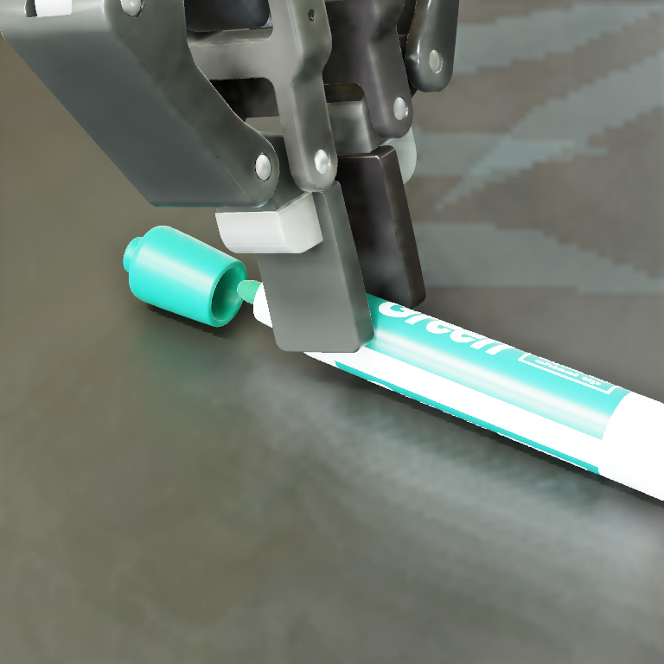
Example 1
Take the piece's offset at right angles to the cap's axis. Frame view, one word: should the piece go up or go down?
down
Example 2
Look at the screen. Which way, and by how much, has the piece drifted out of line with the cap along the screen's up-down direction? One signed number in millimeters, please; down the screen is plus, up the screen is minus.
-2 mm
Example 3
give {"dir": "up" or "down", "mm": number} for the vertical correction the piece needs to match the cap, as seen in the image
{"dir": "down", "mm": 2}
